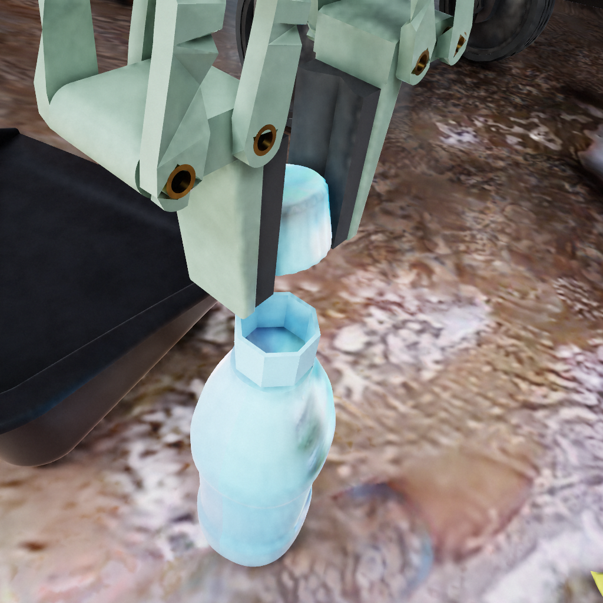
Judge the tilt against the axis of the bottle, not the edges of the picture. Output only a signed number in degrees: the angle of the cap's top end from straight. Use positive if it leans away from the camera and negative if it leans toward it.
9
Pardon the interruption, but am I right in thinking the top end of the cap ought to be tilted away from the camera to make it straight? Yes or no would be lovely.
No
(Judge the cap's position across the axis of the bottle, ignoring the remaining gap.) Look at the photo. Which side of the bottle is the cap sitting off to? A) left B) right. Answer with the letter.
A
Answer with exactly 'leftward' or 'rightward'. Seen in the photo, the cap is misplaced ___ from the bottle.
leftward
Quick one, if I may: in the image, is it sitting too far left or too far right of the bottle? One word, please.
left
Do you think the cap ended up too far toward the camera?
No
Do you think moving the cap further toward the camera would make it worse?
No
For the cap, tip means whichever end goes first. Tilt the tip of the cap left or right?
Left
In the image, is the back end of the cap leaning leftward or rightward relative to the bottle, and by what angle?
Leftward, 12°
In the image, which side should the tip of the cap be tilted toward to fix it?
Left
